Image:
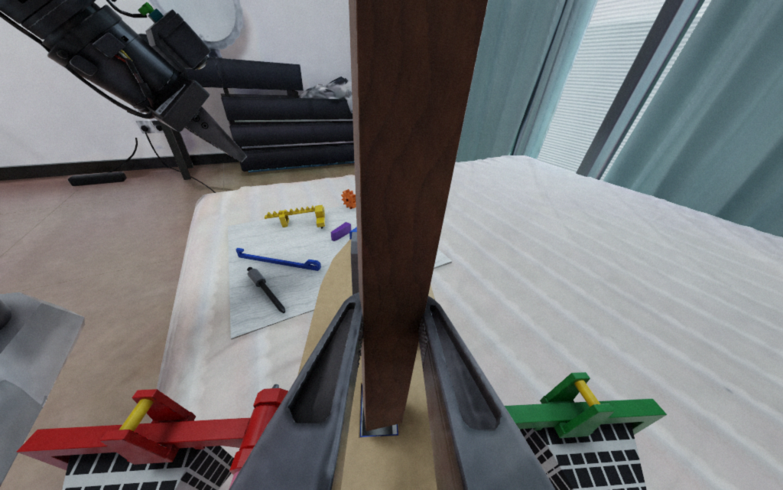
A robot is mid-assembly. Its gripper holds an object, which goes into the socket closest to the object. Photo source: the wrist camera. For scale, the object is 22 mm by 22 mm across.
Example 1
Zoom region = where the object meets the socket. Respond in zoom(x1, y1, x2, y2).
zoom(310, 350, 450, 490)
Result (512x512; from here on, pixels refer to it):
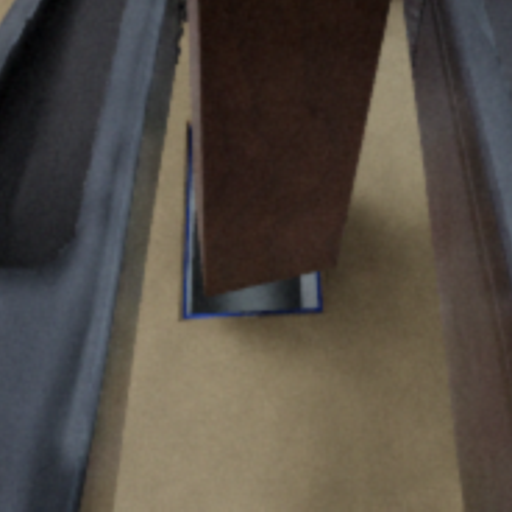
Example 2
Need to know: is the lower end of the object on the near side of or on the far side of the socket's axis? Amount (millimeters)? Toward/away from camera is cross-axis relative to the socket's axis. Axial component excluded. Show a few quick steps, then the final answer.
Bottom at (260, 210), socket at (251, 209)
Gap along the axis ≈ 8.4 mm
Pushed straight in, it lands at (258, 231)
Its miss has a component of 21.3 px to the near side
Scale that way ≈ 6.32 px/mm
Offset = 21.3 / 6.32 = 3.4 mm
Answer: Near side, 3.4 mm
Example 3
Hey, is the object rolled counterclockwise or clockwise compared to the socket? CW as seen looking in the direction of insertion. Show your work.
Across its bottom, its midline runs from (198, 224) to (320, 197)
Matched to the socket, that would run from (198, 213) to (321, 208)
So it's rolled about 8° counterclockwise
Answer: Counterclockwise
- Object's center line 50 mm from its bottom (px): (270, 58)
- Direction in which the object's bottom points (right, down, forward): [-0.05, 0.82, 0.58]
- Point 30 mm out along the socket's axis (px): (257, 129)
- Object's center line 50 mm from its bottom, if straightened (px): (273, 56)
